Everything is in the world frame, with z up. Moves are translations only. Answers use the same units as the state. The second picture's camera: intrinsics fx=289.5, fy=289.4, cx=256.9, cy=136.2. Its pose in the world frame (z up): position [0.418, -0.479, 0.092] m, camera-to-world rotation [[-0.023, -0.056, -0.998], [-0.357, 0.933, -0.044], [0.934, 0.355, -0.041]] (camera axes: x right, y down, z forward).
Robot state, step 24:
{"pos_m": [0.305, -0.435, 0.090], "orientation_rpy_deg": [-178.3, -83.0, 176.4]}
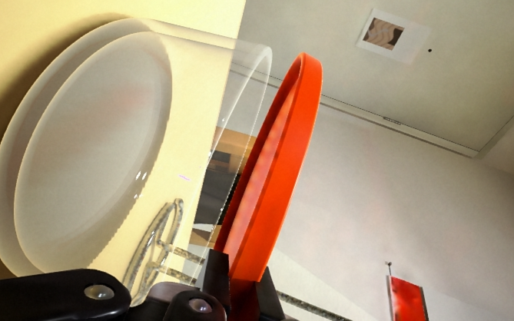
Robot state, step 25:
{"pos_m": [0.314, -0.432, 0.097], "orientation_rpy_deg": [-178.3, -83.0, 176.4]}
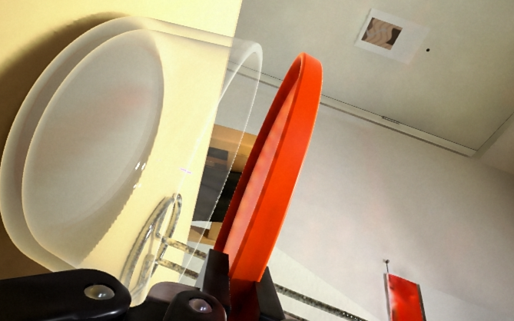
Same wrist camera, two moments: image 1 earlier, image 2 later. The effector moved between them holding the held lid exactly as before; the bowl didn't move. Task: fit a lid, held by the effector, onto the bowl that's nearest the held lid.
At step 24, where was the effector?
[0.305, -0.435, 0.090]
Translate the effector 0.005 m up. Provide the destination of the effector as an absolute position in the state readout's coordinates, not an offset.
[0.314, -0.432, 0.102]
